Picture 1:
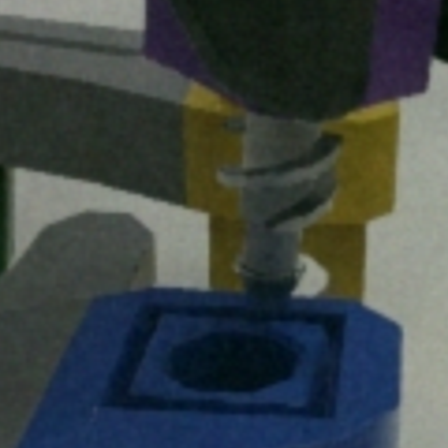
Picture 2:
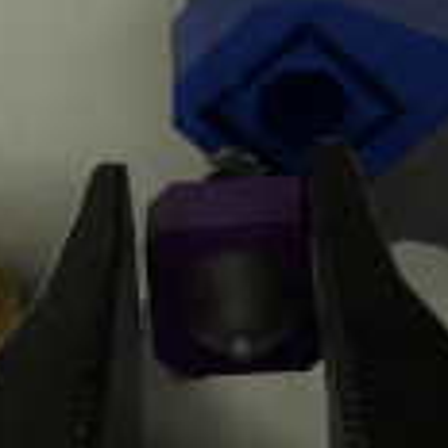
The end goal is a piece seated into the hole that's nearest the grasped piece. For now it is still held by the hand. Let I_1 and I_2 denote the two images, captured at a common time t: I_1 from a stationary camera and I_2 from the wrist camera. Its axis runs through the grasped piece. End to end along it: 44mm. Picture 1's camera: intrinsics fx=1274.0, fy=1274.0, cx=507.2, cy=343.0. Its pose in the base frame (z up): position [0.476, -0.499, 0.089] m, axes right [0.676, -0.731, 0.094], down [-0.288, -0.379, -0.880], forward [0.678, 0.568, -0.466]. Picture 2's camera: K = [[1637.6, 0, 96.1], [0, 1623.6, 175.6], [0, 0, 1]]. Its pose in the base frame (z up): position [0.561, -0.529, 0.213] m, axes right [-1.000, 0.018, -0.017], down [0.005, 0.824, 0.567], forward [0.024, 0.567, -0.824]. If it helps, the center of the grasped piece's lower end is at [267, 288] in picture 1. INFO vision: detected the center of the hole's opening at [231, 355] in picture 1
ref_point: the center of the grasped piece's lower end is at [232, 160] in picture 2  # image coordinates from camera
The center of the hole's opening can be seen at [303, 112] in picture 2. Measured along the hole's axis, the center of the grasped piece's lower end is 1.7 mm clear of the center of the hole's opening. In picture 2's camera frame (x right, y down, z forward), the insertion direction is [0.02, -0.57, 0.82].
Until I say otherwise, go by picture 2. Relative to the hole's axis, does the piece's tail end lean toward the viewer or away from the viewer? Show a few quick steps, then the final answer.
If it were straight, the piece would be seen about 34° from end-on
It's seen about 29° from end-on
Its tail end leans 34 - 29 = 5° toward the viewer, so its leading end points away from the viewer
So: toward
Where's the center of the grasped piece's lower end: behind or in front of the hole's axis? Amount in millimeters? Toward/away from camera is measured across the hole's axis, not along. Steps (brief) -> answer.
Picture 2: leading end at [232, 160], hole at [303, 112]
Picture 1: leading end at [267, 288], hole at [231, 355]
Let g be the gap along the axis, d the offset away from picture 2's camera, and s the offset to the right in picture 2
s ≈ -10.2 mm
In picture 2 it looks 4.8 mm out along the axis: 0.54 g + 0.84 d + 0.04 s = 4.8
In picture 1 it looks 6.7 mm out along the axis: 0.88 g + 0.34 d - 0.34 s = 6.7
Solving: g = 1.7 mm, d = 5.1 mm
So: behind, 5.1 mm
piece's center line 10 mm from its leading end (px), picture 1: [276, 199]
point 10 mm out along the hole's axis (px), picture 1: [230, 258]
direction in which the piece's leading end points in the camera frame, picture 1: [-0.18, 0.85, 0.50]
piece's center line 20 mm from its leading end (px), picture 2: [236, 238]
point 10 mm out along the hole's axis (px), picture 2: [310, 154]
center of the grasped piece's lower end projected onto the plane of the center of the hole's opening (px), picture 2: [231, 153]
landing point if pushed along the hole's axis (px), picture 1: [267, 304]
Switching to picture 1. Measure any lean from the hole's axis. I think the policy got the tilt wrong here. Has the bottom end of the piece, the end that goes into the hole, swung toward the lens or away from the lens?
away
